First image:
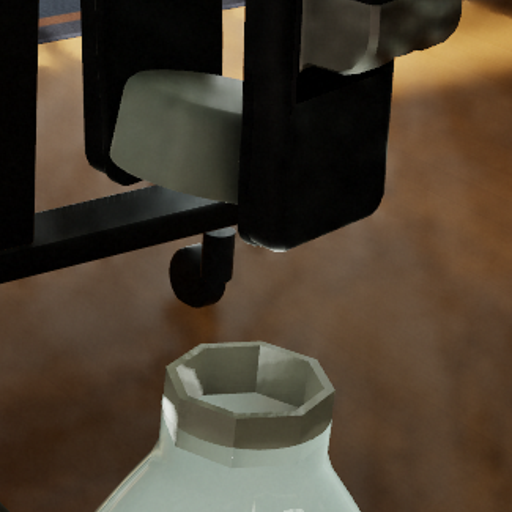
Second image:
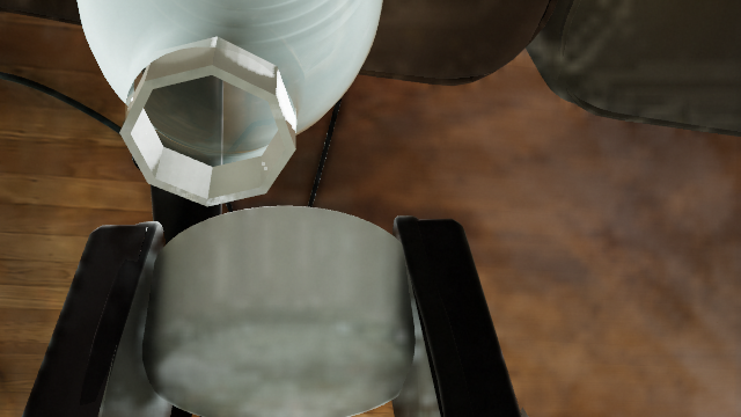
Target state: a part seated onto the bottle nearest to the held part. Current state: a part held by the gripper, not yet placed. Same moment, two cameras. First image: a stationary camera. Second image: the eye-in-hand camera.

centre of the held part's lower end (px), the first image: (210, 175)
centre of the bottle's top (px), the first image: (249, 377)
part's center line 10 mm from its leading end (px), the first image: (226, 107)
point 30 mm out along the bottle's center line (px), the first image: (267, 186)
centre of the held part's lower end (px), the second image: (286, 281)
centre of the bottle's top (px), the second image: (209, 141)
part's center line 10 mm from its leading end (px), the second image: (286, 363)
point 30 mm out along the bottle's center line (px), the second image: (186, 298)
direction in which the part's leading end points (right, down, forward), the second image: [-0.07, -0.80, 0.60]
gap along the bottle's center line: 0.028 m
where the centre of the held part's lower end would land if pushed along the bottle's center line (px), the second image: (286, 139)
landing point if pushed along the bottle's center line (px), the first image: (197, 350)
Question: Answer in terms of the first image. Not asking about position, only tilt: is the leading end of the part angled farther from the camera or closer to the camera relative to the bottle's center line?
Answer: closer
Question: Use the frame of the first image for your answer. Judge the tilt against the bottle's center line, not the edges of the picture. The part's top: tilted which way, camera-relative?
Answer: Away from the camera.
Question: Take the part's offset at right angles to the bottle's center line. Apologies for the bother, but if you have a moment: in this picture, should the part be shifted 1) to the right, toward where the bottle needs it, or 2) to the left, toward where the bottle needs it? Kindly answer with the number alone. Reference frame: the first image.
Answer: 1
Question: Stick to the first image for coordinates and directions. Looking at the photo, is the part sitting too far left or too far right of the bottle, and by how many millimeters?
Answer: Too far left, 8 mm
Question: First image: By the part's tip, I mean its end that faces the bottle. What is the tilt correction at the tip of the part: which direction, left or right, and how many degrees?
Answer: Right, 8.9°
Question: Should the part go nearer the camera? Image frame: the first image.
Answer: Yes
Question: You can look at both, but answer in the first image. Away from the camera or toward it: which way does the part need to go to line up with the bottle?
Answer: toward
